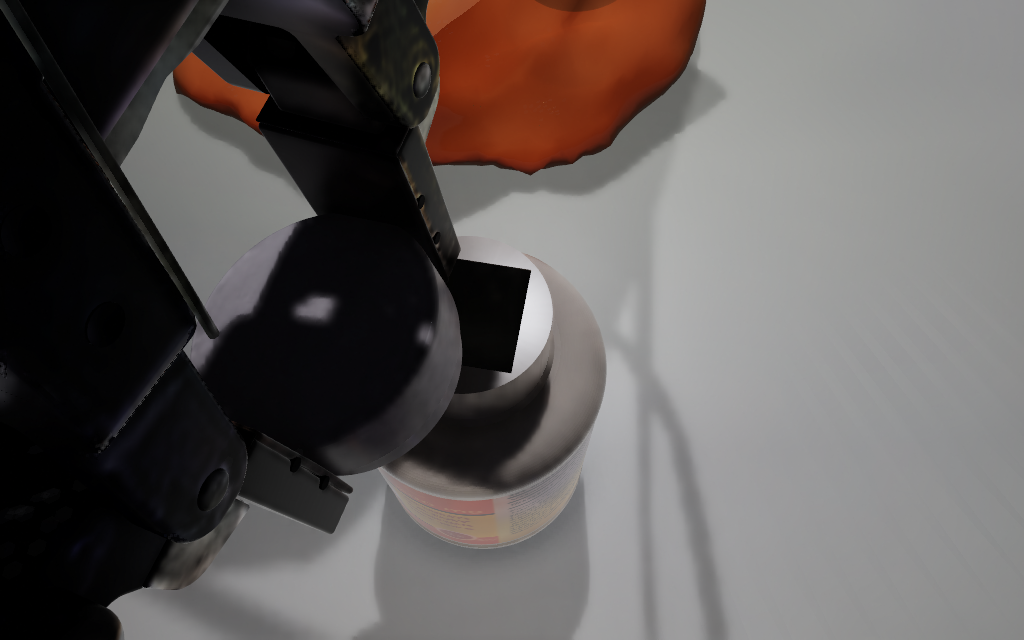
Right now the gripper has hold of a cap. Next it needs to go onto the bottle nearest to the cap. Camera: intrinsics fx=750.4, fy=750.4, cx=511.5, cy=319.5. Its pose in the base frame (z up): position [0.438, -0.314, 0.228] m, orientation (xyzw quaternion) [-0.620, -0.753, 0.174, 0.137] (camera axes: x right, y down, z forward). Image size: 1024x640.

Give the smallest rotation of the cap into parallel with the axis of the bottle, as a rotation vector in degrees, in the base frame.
[-14, 0, 0]

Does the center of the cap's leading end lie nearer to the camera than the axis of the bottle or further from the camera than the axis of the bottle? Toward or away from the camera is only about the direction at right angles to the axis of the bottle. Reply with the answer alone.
nearer

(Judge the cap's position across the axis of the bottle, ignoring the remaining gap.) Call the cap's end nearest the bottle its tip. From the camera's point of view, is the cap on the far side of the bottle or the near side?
The near side

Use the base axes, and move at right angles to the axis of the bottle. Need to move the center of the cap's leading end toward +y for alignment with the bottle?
yes

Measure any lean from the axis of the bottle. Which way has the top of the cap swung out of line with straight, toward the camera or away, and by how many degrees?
Away from the camera, 7°

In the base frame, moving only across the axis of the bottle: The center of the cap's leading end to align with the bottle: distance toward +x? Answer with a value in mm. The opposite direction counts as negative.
-17.0

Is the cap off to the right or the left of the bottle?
It's off to the left.

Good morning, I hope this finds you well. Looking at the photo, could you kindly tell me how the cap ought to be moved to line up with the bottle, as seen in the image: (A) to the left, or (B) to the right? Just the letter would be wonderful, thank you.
B

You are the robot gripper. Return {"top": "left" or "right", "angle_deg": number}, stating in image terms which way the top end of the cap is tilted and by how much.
{"top": "left", "angle_deg": 12}

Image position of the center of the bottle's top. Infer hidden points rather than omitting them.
(464, 310)

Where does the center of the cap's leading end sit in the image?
(356, 367)

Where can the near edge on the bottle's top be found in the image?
(492, 390)

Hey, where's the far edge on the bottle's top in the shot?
(439, 238)

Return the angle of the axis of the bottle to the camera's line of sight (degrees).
27

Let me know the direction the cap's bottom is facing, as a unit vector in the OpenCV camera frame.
[0.24, 0.46, 0.85]

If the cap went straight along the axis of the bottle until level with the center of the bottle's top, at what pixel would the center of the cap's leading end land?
(365, 383)
